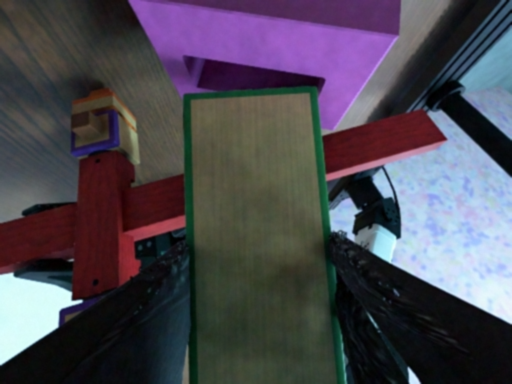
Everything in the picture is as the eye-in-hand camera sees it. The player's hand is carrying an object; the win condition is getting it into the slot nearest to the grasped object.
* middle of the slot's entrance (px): x=253, y=83
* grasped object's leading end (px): x=250, y=97
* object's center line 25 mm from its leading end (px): x=253, y=145
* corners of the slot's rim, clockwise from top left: x=181, y=54, x=326, y=78, x=314, y=107, x=194, y=87
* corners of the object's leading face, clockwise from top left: x=181, y=92, x=317, y=84, x=308, y=102, x=192, y=109
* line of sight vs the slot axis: 50.5°
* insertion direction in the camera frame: [0.20, -0.95, 0.22]
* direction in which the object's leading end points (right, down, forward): [-0.06, -0.99, 0.11]
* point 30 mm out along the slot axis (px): x=240, y=135
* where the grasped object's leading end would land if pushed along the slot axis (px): x=253, y=82
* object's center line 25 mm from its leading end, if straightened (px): x=239, y=142

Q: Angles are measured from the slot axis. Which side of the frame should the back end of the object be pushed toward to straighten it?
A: Left

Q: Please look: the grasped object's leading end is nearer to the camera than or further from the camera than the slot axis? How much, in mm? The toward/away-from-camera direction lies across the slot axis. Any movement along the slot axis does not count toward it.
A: 0.5 mm nearer

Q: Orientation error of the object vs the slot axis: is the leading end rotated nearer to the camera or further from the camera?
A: nearer
